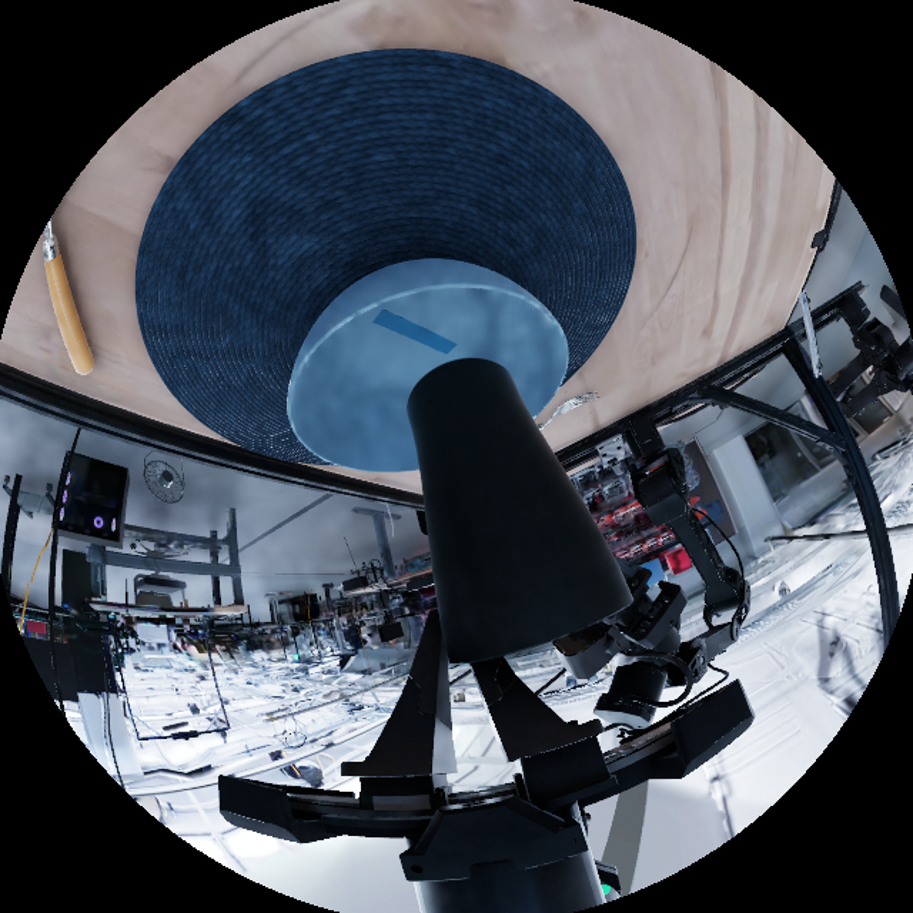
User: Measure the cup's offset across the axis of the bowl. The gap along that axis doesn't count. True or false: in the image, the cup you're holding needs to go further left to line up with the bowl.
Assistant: True
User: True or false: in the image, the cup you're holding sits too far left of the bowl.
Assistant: False
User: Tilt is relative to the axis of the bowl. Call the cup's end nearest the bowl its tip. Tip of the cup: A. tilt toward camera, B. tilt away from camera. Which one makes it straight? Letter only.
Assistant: A
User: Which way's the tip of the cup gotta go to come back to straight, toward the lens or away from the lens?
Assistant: Toward
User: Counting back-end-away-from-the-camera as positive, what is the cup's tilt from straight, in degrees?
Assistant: -7 degrees
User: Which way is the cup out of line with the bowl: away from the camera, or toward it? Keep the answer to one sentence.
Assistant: It is out of line toward the camera.
